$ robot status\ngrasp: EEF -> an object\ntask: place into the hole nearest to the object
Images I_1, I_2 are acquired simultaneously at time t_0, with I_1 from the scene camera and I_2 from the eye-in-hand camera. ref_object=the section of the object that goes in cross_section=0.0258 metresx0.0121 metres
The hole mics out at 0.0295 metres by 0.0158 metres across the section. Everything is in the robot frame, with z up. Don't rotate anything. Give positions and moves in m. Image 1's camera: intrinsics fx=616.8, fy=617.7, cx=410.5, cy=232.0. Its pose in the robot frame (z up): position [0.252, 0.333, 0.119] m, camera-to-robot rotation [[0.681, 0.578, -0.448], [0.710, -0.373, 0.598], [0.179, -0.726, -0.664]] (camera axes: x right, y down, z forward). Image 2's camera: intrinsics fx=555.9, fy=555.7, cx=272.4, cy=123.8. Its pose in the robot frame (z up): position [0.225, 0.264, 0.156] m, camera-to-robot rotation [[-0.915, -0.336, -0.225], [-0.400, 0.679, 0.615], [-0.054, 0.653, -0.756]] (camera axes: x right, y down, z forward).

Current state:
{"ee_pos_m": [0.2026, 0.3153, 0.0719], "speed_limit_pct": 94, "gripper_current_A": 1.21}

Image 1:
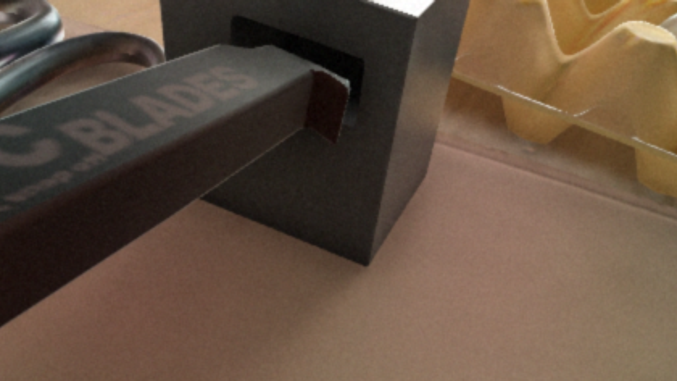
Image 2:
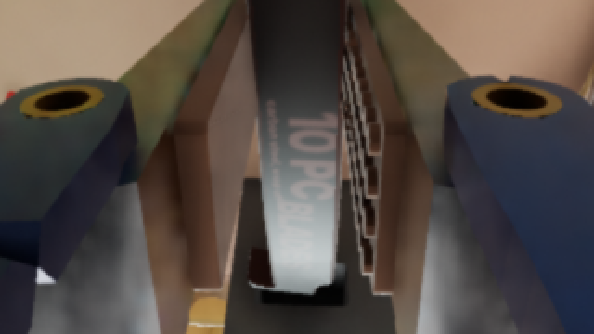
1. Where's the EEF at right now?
[0.2026, 0.3153, 0.0719]
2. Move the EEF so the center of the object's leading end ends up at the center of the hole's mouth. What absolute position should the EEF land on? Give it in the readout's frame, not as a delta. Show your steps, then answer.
Now at [0.2026, 0.3153, 0.0719]
Move by [-0.0043, 0.0022, 0.0001]
x: 0.2026 - 0.0043 = 0.1983
y: 0.3153 + 0.0022 = 0.3175
z: 0.0719 + 0.0001 = 0.0720
So: [0.1983, 0.3175, 0.0720]
